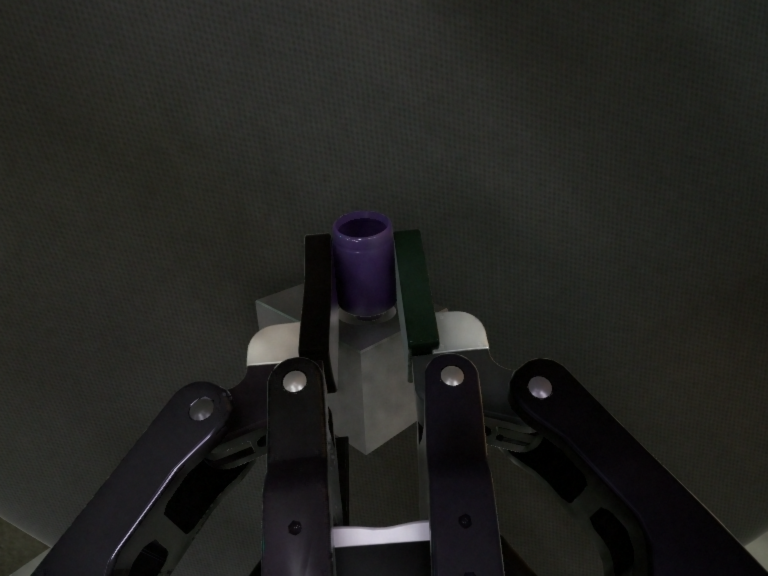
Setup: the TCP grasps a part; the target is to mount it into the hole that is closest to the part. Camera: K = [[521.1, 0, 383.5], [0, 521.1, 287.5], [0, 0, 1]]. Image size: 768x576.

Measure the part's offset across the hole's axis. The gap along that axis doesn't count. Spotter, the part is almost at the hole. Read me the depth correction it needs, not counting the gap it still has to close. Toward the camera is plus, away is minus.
-7.5 mm

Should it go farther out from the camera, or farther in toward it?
Farther out from the camera, 7.5 mm.

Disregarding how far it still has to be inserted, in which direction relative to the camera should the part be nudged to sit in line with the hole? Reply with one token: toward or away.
away

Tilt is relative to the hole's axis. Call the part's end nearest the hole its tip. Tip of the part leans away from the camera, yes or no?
Yes

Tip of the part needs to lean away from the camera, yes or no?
No

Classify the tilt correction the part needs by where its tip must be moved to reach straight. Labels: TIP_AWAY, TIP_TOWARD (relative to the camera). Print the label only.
TIP_TOWARD

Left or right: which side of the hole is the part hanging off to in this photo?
right
